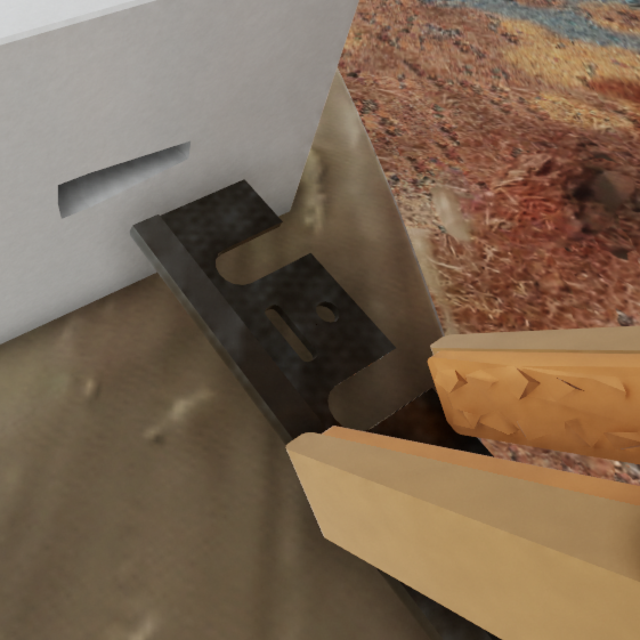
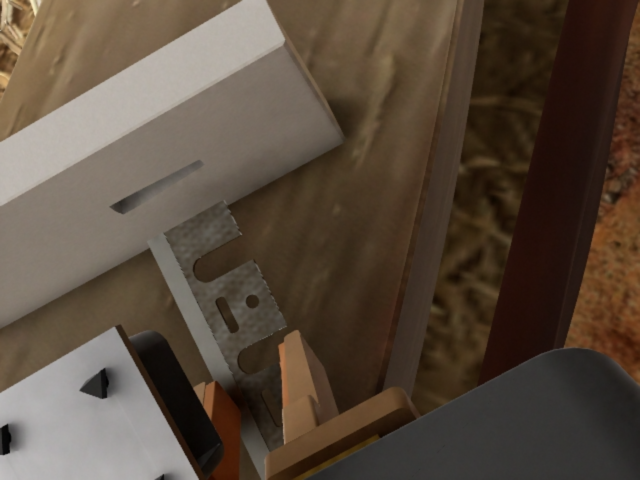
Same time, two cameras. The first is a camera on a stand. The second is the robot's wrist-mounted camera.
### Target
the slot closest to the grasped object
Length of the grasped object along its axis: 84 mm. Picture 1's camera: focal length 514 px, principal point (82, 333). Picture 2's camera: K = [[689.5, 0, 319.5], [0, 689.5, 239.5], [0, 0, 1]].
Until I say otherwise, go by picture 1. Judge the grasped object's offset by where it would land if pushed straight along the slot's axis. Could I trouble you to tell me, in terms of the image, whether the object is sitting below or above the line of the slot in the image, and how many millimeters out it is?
Above, 3 mm

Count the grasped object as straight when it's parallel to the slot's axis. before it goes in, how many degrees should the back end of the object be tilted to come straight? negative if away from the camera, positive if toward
+11.0°

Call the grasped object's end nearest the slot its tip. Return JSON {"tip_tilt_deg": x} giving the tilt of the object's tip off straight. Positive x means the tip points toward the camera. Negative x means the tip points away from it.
{"tip_tilt_deg": 11.0}

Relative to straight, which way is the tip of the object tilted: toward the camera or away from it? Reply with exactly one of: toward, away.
toward

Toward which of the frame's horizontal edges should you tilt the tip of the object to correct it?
Toward the bottom edge

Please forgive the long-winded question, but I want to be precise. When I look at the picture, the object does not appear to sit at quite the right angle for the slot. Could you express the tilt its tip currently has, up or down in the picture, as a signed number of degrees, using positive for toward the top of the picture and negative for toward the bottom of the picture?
+8.1°

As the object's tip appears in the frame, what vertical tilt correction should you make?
Tip tilted down

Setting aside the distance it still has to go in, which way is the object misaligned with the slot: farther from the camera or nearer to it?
Farther

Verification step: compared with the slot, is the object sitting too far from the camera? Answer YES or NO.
YES
